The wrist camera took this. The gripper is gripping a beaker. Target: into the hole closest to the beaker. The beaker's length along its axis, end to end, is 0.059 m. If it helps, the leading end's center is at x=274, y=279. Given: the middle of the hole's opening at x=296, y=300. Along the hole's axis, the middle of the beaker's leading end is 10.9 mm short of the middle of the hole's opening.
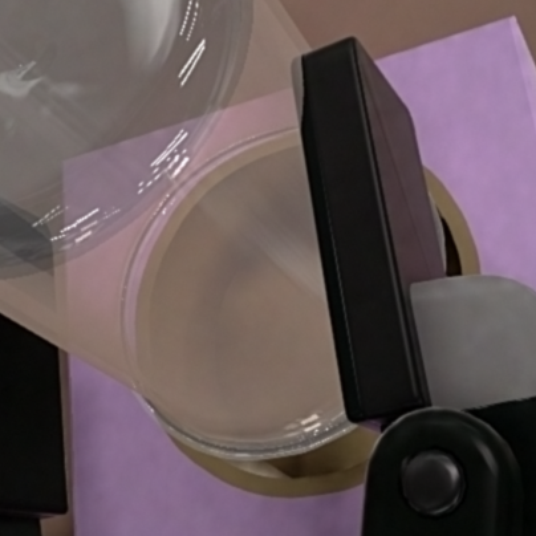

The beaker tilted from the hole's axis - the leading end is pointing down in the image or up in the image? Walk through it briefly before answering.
Leading end at x=274, y=279
50 mm back along its center line: x=71, y=86
If it were straight, that would be at x=69, y=149
The difference has a component of 66.3 px up in the image
At about 9.18 px/mm, that's 66.3 / 9.18 = 7.2 mm
Its rear end leans asin(7.2 / 50) = 8° that way, so its leading end points down in the image
Answer: down
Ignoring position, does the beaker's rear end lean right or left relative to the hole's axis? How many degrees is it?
left, 1°
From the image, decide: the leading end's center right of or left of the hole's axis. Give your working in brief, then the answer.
Leading end at x=274, y=279, hole at x=296, y=300
Gap along the axis ≈ 10.9 mm
Pushed straight in, it lands at x=303, y=298
Its miss has a component of 6.6 px right
Scale that way ≈ 6.3 px/mm
Offset = 6.6 / 6.3 = 1.0 mm
Answer: right
